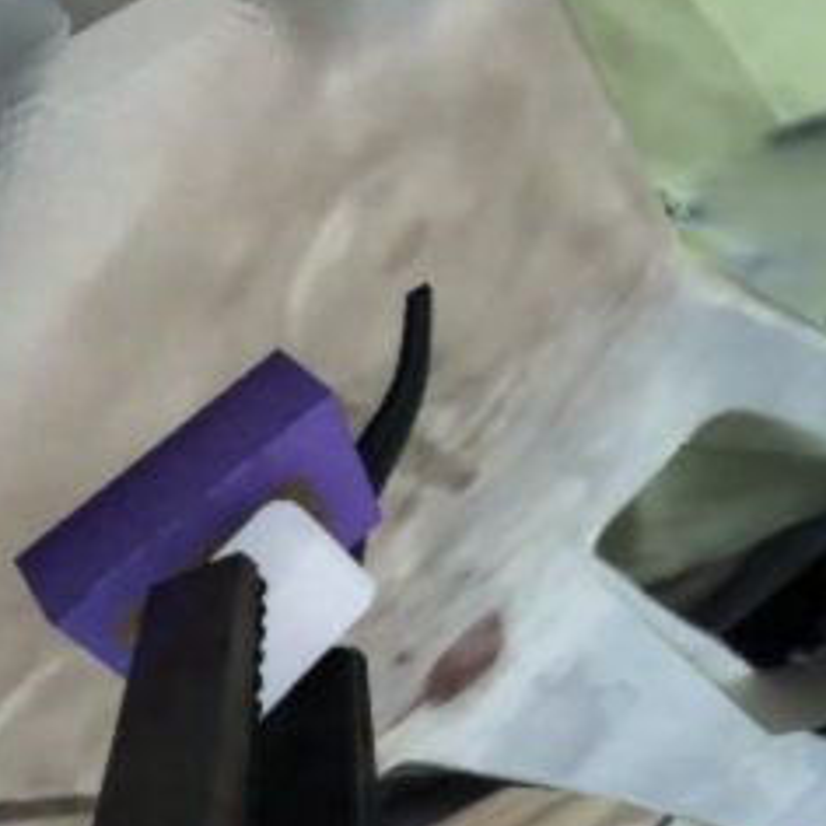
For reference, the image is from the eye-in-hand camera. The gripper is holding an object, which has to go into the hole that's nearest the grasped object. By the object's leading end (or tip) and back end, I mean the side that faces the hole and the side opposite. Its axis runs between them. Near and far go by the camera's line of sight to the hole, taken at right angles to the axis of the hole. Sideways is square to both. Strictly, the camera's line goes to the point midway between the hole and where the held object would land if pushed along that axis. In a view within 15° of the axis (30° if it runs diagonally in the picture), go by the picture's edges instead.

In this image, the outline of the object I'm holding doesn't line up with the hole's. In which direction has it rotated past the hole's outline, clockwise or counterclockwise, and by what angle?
Counterclockwise, 8.6°.
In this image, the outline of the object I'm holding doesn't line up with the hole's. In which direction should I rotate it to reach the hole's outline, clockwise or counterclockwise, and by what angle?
Clockwise, 8.6°.
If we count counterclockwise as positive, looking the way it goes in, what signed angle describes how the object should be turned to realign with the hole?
-8.6°
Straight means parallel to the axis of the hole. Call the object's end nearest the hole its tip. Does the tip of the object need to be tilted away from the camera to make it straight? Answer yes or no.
no
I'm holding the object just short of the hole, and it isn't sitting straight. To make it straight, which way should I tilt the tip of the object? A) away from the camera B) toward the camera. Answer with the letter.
B
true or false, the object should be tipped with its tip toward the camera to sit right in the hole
true
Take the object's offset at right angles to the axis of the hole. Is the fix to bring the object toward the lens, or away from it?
Away from the lens, 4 mm.
